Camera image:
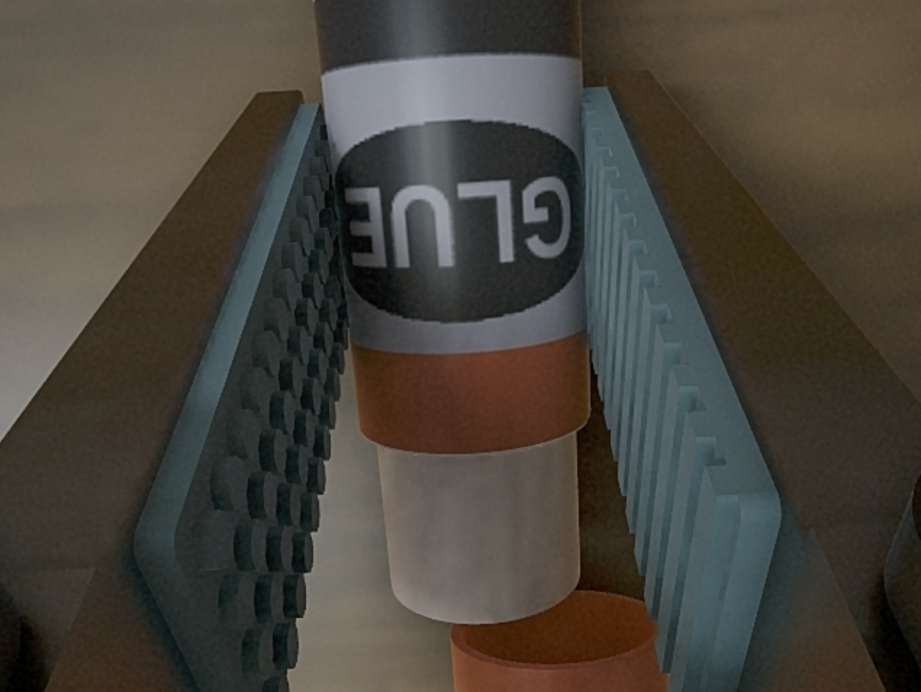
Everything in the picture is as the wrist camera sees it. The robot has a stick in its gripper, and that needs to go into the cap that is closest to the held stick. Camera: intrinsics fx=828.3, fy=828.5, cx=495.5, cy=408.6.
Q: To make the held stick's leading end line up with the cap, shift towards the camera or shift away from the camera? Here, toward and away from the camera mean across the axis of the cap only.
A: Towards

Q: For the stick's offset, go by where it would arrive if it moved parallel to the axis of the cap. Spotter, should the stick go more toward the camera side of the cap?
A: Yes

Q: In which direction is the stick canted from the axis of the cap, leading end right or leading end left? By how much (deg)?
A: 1° left

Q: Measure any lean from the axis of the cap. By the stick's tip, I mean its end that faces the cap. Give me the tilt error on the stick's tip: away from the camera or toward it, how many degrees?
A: Away from the camera, 11°

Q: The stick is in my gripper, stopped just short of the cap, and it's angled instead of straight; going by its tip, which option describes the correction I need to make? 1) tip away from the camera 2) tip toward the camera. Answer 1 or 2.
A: 2
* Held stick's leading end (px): (485, 573)
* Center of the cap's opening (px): (558, 624)
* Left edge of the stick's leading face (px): (392, 578)
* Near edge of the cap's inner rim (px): (565, 663)
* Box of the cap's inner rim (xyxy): [463, 593, 656, 663]
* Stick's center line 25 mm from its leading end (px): (472, 374)
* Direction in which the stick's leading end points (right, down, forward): [0.06, 0.96, 0.29]
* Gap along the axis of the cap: 6.4 mm
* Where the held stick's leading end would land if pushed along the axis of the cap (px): (489, 624)
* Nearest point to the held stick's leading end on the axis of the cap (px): (554, 572)
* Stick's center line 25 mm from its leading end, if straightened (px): (471, 368)
